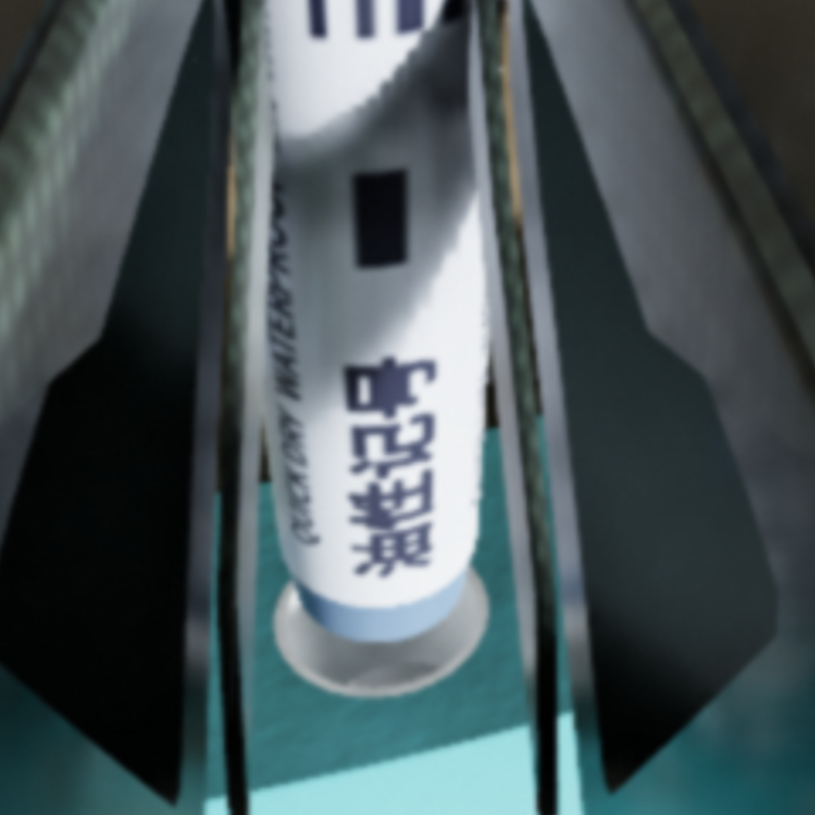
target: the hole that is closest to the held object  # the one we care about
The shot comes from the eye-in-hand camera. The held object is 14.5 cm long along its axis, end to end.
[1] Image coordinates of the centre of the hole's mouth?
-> (380, 614)
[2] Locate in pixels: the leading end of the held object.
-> (380, 582)
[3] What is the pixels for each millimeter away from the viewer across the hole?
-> 8.3
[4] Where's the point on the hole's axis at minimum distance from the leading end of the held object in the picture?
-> (368, 556)
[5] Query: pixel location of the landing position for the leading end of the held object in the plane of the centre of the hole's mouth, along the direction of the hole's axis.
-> (391, 639)
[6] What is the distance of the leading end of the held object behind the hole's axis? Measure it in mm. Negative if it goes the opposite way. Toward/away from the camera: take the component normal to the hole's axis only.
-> -3
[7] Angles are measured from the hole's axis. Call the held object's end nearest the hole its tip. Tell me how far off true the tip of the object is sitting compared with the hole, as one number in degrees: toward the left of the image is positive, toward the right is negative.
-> 5°
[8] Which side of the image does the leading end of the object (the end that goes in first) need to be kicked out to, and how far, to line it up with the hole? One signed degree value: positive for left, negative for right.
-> -5°
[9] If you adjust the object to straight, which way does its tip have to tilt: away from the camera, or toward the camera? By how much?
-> Toward the camera, 2 degrees
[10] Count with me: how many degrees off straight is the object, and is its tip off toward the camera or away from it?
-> 2 degrees, away from the camera.
